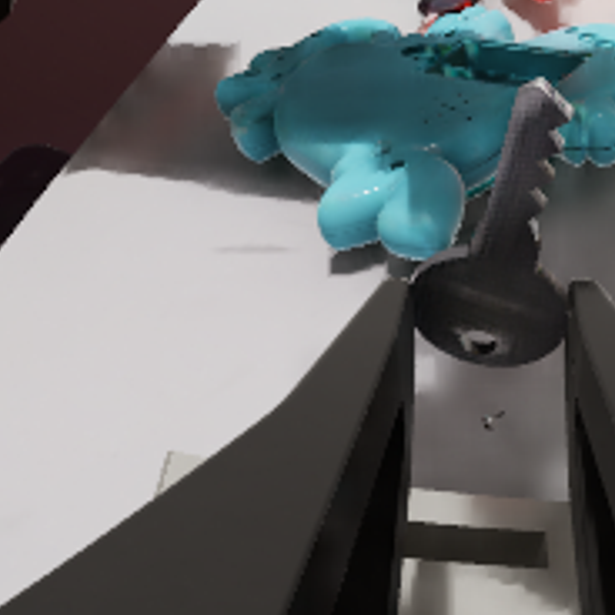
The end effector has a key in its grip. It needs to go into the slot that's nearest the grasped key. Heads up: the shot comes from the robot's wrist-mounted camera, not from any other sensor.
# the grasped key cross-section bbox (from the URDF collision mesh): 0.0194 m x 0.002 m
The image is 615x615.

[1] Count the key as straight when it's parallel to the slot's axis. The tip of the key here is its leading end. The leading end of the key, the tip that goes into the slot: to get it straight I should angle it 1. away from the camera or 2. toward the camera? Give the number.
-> 2
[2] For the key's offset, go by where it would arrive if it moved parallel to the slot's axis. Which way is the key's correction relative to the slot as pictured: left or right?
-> Right
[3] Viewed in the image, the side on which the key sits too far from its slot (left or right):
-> Left
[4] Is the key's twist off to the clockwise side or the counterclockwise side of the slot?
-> clockwise
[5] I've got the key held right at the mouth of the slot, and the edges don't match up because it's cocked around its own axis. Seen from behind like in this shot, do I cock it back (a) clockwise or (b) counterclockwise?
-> b
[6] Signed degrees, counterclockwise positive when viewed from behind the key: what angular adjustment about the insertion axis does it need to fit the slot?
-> +9.1
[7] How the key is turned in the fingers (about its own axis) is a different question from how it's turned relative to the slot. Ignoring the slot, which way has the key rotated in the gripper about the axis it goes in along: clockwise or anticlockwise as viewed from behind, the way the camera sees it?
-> clockwise
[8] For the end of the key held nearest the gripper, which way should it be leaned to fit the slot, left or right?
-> left
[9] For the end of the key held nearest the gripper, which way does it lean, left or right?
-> right
